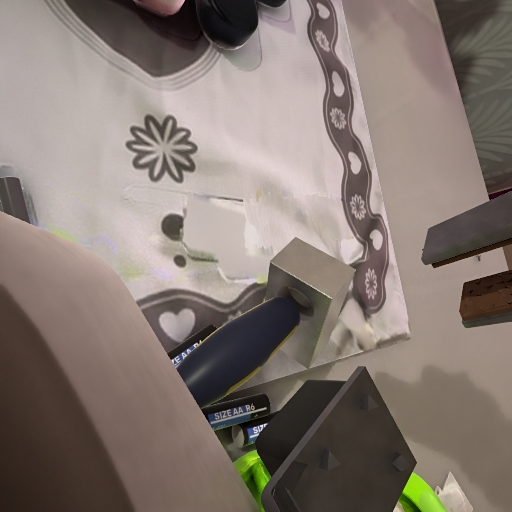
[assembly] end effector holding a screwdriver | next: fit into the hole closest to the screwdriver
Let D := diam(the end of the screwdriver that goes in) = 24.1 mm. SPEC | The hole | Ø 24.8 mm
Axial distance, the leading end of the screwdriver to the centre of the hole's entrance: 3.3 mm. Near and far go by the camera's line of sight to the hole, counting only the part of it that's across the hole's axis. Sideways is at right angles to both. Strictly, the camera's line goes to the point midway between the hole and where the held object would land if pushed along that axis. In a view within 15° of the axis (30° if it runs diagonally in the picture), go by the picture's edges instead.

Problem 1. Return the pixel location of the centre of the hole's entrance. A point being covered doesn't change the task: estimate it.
(295, 303)
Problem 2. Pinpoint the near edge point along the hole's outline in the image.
(303, 294)
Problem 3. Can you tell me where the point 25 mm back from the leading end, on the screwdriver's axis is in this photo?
(258, 333)
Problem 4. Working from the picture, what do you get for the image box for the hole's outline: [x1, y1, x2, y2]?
[277, 286, 314, 320]
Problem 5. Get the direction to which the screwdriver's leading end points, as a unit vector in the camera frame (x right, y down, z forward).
[0.70, -0.43, 0.57]
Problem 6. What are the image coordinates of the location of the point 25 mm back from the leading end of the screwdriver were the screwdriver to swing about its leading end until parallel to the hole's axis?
(262, 339)
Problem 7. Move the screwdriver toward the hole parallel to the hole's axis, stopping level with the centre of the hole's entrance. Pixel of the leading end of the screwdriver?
(291, 306)
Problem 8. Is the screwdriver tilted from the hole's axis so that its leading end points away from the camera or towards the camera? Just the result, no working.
Away
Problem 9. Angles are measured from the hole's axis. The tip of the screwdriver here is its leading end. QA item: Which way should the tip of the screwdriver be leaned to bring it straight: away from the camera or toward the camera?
The tip should be leaned 2° toward the camera.
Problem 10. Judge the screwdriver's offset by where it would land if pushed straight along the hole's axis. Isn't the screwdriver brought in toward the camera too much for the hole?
No
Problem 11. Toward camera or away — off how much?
4.5 mm away from the camera.
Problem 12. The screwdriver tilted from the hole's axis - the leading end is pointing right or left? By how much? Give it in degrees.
9° right
